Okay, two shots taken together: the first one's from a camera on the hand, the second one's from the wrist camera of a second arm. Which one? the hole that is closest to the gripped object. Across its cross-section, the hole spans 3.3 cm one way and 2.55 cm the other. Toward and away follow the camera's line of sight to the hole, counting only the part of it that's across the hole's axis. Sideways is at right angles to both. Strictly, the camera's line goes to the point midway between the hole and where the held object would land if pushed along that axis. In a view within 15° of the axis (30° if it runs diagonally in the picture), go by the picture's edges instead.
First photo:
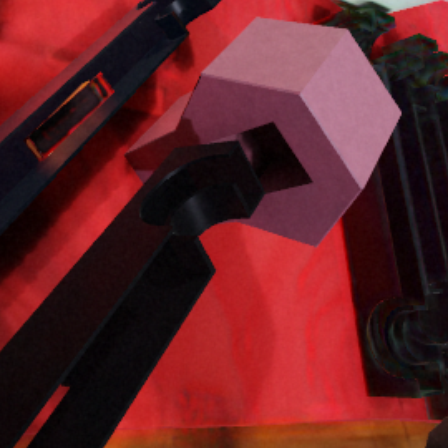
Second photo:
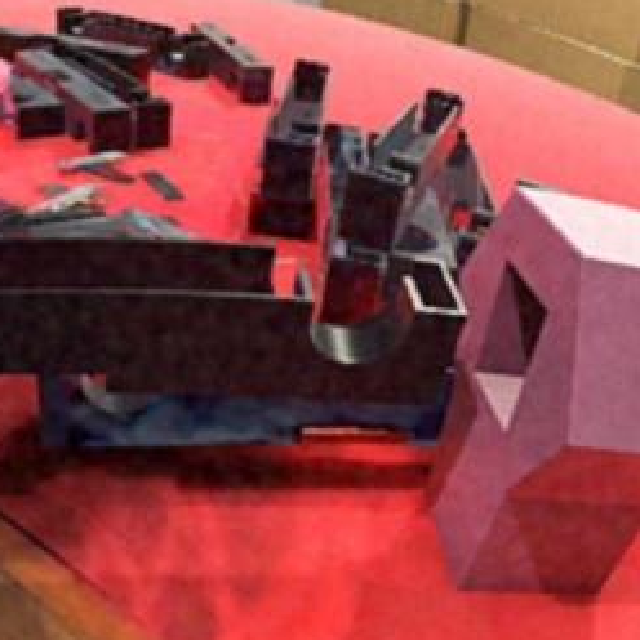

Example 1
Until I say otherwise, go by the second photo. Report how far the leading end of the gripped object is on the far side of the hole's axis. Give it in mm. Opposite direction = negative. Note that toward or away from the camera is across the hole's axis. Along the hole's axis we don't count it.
9.3

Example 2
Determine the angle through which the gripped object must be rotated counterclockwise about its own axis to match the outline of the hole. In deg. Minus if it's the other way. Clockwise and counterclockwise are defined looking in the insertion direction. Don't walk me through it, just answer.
9.1

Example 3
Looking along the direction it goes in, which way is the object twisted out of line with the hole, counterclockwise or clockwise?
It's twisted 9.1° clockwise out of line.

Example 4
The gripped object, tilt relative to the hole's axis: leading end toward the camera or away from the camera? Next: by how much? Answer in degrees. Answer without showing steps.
1.1° away

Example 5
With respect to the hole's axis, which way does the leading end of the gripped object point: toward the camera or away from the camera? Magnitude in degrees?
1.1° away

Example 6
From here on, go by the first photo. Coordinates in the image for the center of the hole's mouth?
[258, 161]

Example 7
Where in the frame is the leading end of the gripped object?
[218, 169]

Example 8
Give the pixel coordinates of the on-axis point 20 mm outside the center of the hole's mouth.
[232, 198]

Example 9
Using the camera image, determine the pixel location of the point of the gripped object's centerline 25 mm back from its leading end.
[181, 219]

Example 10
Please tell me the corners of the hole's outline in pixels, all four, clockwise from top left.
[208, 142], [273, 121], [313, 182], [245, 198]

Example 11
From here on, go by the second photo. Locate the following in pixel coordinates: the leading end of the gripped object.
[438, 333]

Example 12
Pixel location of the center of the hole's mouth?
[507, 344]

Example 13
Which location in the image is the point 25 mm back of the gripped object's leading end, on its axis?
[338, 325]

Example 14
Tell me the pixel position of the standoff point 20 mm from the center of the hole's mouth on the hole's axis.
[429, 335]

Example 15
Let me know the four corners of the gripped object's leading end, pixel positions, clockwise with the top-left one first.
[442, 260], [468, 315], [431, 407], [412, 349]

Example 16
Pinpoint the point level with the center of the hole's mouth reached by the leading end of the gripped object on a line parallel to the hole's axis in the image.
[491, 339]

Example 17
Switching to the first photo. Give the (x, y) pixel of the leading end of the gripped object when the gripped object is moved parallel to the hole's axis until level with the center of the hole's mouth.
[238, 145]

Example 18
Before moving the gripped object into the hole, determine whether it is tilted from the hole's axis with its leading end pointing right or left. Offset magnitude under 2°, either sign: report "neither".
neither
